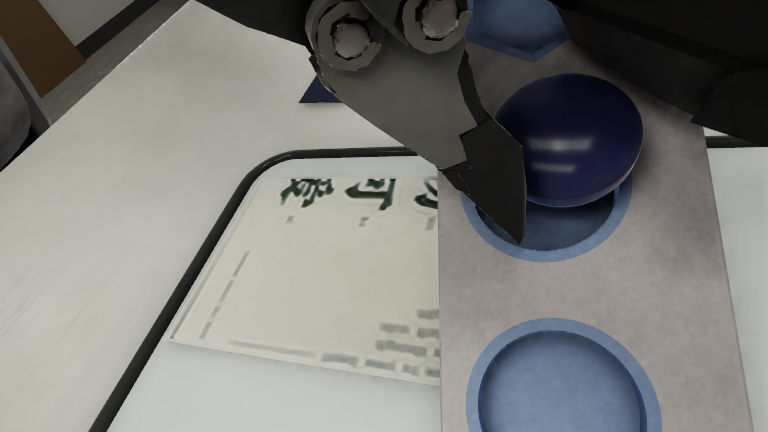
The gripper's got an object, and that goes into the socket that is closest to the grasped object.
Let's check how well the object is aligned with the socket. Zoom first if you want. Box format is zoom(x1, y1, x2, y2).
zoom(380, 0, 710, 330)
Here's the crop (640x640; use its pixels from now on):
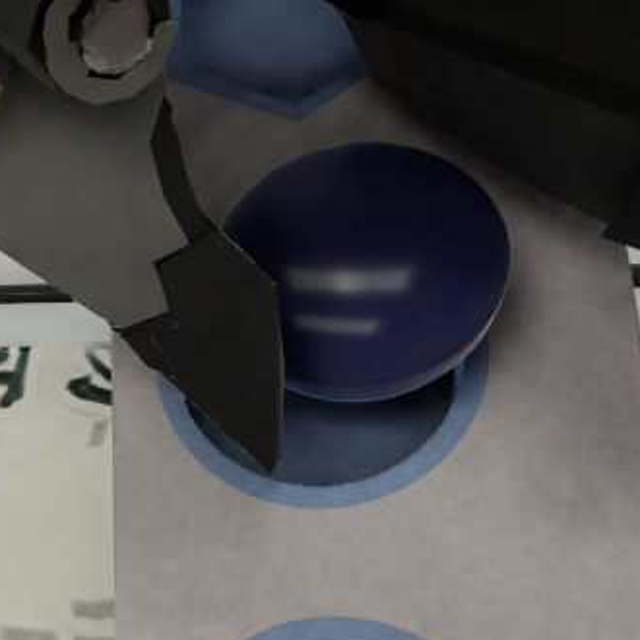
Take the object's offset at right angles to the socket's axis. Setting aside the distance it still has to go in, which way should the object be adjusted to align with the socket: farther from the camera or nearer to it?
Nearer
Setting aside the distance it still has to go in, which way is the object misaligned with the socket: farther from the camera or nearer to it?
Farther
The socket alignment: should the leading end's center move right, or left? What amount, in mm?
4 mm left
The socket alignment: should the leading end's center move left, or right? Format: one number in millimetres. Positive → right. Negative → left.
-4
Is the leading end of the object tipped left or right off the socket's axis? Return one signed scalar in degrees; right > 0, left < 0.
2
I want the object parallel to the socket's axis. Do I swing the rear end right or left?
Right
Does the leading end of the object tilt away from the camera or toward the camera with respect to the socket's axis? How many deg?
8° toward
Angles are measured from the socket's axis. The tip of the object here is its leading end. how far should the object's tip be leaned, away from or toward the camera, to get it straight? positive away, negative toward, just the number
+8°
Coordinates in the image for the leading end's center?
(351, 287)
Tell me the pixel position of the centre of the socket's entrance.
(313, 351)
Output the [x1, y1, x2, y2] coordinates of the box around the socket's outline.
[175, 226, 463, 486]
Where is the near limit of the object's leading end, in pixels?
(341, 405)
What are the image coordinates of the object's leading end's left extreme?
(220, 285)
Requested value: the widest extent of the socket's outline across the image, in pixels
288
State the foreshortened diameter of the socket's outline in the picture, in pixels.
259
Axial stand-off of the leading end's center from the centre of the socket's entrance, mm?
6 mm
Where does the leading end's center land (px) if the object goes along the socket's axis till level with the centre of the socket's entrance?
(349, 306)
